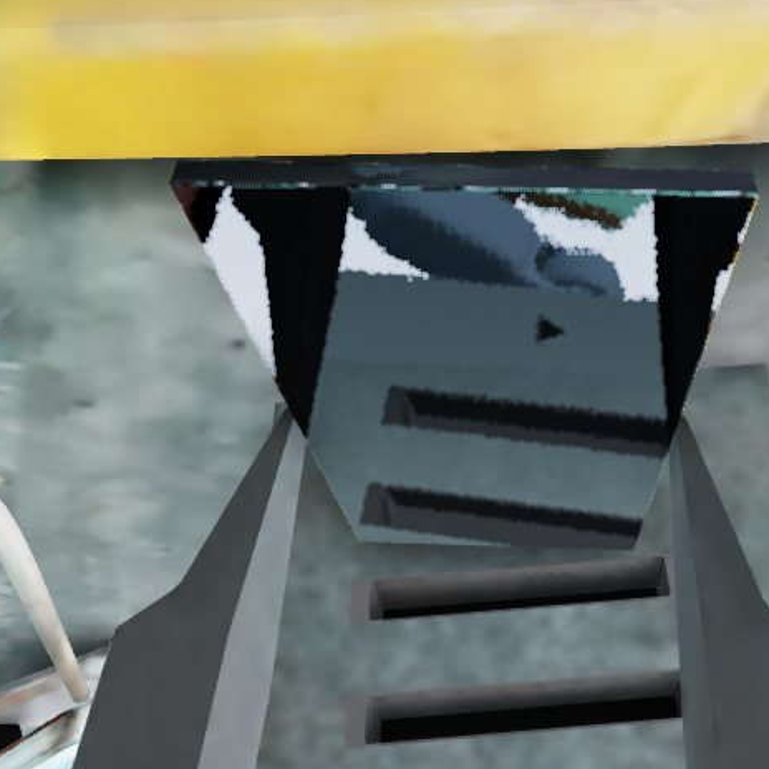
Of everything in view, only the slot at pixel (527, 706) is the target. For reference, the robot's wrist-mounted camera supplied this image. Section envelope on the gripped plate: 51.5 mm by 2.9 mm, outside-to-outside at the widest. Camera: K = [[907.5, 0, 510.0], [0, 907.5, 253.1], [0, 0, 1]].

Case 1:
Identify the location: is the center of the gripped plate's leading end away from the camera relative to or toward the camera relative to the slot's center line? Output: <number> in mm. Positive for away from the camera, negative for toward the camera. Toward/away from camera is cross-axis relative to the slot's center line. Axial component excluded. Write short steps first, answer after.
Leading end at (496, 538), slot at (527, 706)
Gap along the axis ≈ 6.0 mm
Pushed straight in, it lands at (497, 551)
Its miss has a component of 157.7 px away from the camera
Scale that way ≈ 5.63 px/mm
Offset = 157.7 / 5.63 = 28.0 mm
Answer: +28.0
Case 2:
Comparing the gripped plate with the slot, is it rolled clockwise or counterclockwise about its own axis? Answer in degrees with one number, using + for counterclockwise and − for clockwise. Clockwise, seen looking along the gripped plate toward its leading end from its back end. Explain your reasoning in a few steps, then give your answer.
Across its leading end, its midline runs from (361, 534) to (631, 543)
Matched to the slot, that would run from (360, 549) to (630, 528)
So it's rolled about 6° clockwise
Answer: -6
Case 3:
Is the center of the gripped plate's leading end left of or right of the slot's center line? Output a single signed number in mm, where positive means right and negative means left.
-1.8
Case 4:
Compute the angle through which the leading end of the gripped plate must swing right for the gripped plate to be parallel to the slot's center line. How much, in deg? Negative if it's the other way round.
+1
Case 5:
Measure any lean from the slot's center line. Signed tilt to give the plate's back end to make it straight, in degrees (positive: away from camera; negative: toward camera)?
+6°
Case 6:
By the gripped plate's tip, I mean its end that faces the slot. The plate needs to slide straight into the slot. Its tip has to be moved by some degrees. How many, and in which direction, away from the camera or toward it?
6 degrees, toward the camera.
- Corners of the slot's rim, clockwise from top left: (366, 696), (684, 670), (692, 716), (364, 744)
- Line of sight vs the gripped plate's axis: 16 deg
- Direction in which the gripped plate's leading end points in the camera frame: [0.01, 0.55, 0.83]
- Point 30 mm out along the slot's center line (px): (521, 655)
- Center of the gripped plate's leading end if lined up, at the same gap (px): (526, 697)
